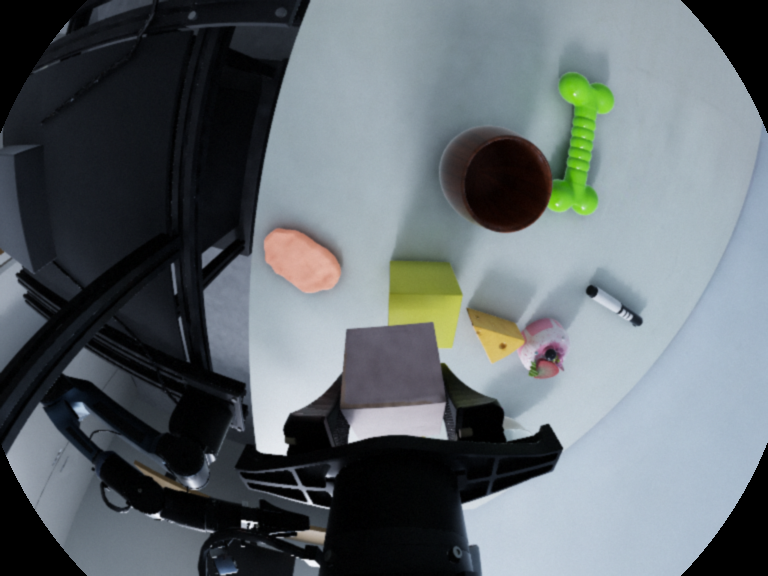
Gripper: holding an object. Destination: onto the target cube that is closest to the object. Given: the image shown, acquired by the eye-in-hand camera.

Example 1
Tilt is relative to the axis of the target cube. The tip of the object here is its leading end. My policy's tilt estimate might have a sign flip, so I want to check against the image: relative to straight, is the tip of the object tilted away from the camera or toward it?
The tip is tilted toward the camera.
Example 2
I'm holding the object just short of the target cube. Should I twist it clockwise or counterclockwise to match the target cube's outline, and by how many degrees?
Clockwise, 7 degrees.
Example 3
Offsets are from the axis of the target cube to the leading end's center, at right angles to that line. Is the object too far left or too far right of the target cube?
left
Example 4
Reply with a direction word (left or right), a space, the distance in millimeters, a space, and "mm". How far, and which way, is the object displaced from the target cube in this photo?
left 26.0 mm
